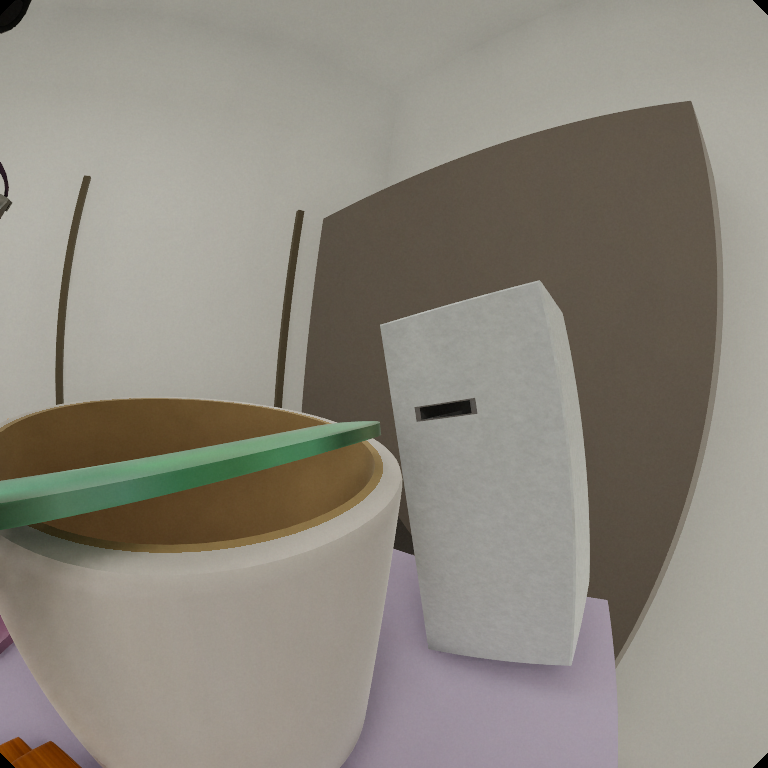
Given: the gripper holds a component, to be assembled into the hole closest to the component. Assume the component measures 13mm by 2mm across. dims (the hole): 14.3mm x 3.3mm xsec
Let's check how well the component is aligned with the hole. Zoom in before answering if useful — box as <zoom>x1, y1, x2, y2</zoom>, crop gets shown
<zoom>10, 150, 480, 620</zoom>
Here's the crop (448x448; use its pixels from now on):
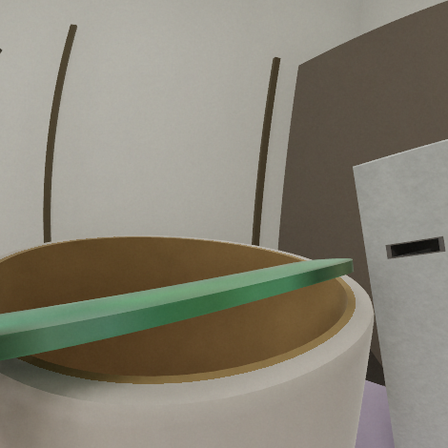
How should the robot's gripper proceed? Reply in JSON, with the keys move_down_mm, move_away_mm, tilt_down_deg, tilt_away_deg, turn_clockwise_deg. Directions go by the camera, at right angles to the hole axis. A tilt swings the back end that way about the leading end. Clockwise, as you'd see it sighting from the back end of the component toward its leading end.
{"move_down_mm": 0.1, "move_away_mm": -0.4, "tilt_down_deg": -2, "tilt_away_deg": 0, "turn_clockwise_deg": -4}
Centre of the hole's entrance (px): (414, 248)
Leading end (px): (335, 263)
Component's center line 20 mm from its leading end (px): (252, 283)
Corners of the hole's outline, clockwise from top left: (390, 245), (438, 238), (440, 250), (392, 257)
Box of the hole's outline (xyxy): [390, 238, 440, 257]
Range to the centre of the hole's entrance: 9.4 cm
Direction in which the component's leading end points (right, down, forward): [0.54, -0.05, 0.84]
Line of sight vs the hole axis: 25°
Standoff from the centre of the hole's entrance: 34 mm
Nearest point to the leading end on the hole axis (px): (337, 264)
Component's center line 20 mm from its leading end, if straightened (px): (251, 279)
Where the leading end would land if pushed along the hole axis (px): (412, 248)
